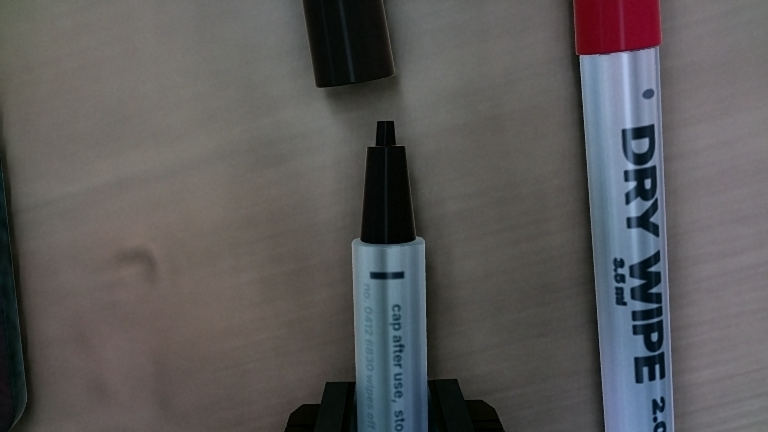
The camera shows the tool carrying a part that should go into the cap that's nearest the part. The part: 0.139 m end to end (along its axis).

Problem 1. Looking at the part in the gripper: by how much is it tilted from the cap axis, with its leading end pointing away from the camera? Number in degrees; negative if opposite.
+7

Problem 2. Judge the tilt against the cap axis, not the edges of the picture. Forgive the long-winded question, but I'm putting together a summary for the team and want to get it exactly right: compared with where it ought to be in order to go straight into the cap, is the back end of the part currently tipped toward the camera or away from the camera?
Toward

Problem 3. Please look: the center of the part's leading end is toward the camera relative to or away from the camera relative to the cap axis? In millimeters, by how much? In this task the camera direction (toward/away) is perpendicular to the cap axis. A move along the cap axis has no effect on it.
Hard to tell from this view: probably between 12.0 mm toward and 3.0 mm away. A closer look or another angle would help.

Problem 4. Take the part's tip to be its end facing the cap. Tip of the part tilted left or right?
Right
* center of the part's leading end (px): [385, 120]
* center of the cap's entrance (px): [355, 81]
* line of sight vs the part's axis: 90°
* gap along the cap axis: 8.8 mm
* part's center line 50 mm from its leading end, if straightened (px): [420, 341]
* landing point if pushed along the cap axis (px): [378, 78]
